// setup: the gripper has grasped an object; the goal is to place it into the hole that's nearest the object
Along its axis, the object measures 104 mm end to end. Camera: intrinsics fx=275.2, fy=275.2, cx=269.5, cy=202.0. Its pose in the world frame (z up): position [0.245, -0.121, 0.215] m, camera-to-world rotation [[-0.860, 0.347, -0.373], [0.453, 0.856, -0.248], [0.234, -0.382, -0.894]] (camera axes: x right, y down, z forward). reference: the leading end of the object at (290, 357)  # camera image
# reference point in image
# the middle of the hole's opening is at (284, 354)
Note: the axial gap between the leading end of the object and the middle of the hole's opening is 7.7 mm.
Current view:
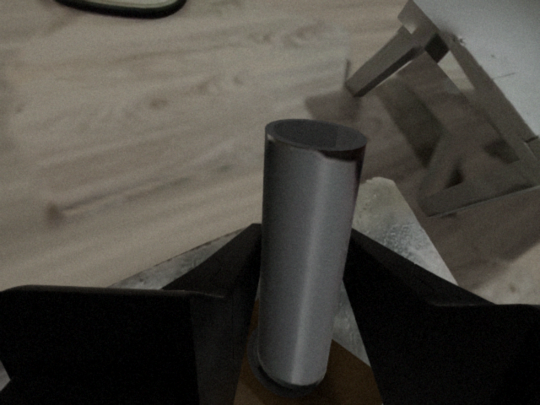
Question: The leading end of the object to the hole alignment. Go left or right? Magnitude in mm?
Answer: left, 3 mm
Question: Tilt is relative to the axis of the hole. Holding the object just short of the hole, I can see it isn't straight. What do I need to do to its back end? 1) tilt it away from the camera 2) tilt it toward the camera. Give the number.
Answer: 2
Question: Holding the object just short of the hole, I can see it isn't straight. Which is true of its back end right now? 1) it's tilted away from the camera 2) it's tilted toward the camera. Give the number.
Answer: 1
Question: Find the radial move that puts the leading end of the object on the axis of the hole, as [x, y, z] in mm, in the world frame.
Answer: [-0.7, -4.9, -3.6]
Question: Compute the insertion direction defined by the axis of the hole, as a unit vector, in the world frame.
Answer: [0.07, 0.59, -0.81]
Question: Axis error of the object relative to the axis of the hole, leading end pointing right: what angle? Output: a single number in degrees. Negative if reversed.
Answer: -2
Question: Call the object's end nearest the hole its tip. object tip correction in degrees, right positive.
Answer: 2
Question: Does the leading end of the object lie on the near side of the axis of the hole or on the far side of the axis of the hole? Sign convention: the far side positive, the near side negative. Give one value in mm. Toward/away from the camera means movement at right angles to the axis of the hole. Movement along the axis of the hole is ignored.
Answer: -5
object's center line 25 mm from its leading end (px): (294, 316)
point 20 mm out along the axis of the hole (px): (285, 330)
